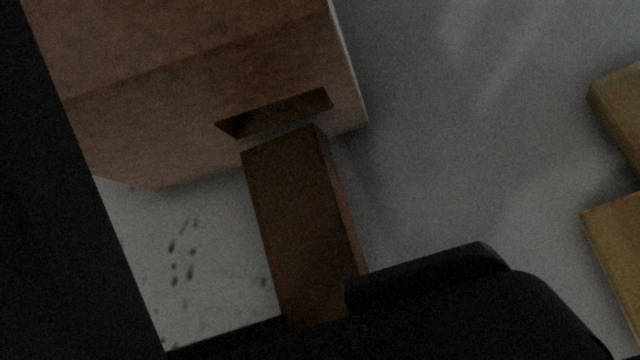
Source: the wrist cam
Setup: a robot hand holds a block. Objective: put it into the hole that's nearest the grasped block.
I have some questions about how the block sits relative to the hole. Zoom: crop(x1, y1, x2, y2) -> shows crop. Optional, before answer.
crop(100, 0, 420, 320)
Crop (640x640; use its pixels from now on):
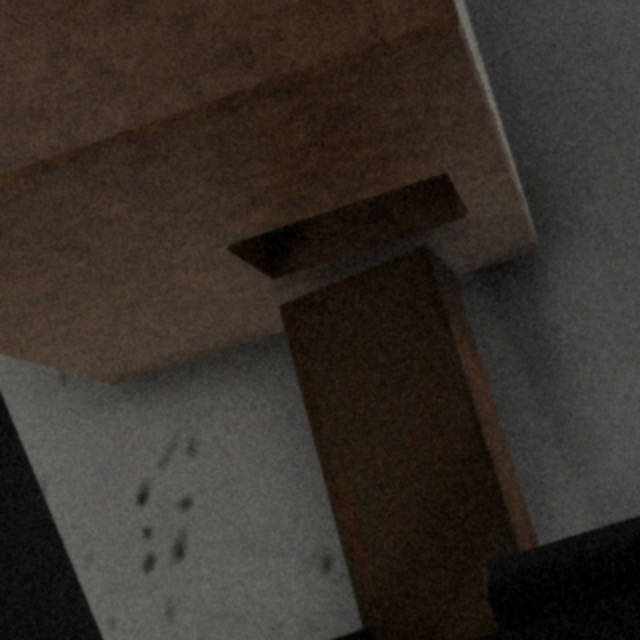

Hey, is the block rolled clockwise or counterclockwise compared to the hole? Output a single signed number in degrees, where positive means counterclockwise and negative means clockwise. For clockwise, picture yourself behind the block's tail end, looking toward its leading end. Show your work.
Across its leading end, its midline runs from [296, 315] to [440, 256]
Matched to the hole, that would run from [293, 313] to [442, 259]
So it's rolled about 7° counterclockwise
Answer: +7

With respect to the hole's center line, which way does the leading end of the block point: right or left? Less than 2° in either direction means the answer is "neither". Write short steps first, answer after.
Leading end at [367, 286]
30 mm back along its center line: [427, 490]
If it were straight, that would be at [424, 494]
The difference has a component of 4.1 px right
At about 7.5 px/mm, that's 4.1 / 7.5 = 0.5 mm
Its tail end leans asin(0.5 / 30) = 1° that way, so its leading end points left
Answer: neither

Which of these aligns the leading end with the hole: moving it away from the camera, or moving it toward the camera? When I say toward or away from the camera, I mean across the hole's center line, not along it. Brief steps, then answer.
Leading end at [367, 286], hole at [353, 230]
Gap along the axis ≈ 3.8 mm
Pushed straight in, it lands at [360, 261]
Its miss has a component of 31.8 px away from the camera
Scale that way ≈ 2.26 px/mm
Offset = 31.8 / 2.26 = 14.1 mm
Answer: Toward

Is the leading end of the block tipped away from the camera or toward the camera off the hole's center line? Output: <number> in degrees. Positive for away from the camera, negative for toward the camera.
+6

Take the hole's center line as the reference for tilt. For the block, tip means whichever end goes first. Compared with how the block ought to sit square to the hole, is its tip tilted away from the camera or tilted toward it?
Away from the camera

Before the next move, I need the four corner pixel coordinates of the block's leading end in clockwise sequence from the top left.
[277, 305], [425, 243], [453, 269], [315, 325]

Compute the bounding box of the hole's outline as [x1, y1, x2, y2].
[223, 172, 470, 280]

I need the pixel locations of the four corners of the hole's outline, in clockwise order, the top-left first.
[223, 246], [447, 172], [470, 215], [272, 280]

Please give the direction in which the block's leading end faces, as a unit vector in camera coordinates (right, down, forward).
[-0.28, -0.91, 0.29]

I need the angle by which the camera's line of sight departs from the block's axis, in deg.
69°

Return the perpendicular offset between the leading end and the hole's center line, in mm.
14.1 mm
